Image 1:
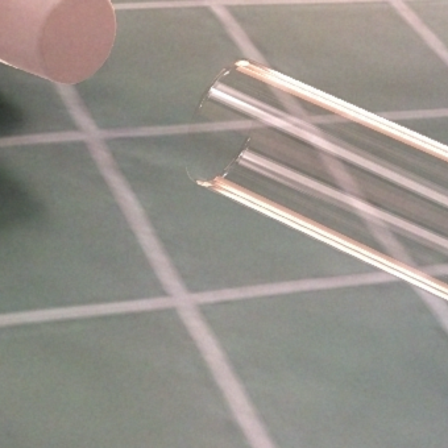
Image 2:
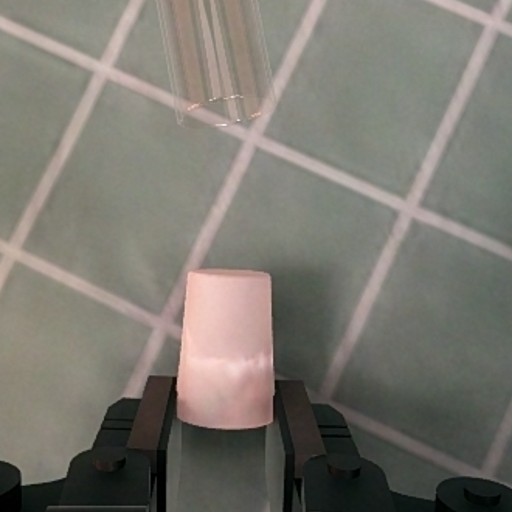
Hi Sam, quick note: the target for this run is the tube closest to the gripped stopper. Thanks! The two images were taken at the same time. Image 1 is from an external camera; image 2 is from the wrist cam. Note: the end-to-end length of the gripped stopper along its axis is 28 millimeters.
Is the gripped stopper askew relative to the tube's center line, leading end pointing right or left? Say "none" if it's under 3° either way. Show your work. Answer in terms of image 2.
Leading end at (229, 271)
20 mm back along its center line: (225, 374)
If it were straight, that would be at (247, 375)
The difference has a component of 21.8 px left
At about 5.22 px/mm, that's 21.8 / 5.22 = 4.2 mm
Its rear end leans asin(4.2 / 20) = 12° that way, so its leading end points right
So: right
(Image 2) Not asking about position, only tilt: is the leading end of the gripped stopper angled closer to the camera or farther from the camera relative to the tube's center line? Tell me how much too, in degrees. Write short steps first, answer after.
If it were straight, the gripped stopper would be seen about 86° from end-on
It's seen about 94° from end-on
Its rear end leans 94 - 86 = 8° farther from the camera, so its leading end points closer to the camera
So: 8° closer
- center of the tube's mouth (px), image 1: (223, 121)
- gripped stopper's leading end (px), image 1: (79, 36)
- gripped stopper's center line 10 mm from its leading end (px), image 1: (38, 18)
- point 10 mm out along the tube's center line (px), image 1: (168, 96)
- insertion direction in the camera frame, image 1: [0.84, 0.40, -0.36]
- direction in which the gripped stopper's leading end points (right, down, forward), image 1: [0.73, 0.37, -0.58]
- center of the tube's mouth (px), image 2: (227, 113)
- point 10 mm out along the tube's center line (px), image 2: (236, 163)
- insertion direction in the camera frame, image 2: [-0.17, -0.98, 0.10]
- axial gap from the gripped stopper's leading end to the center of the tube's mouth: 30.6 mm
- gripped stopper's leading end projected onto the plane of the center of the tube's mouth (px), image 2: (201, 118)
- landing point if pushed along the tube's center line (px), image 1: (242, 110)
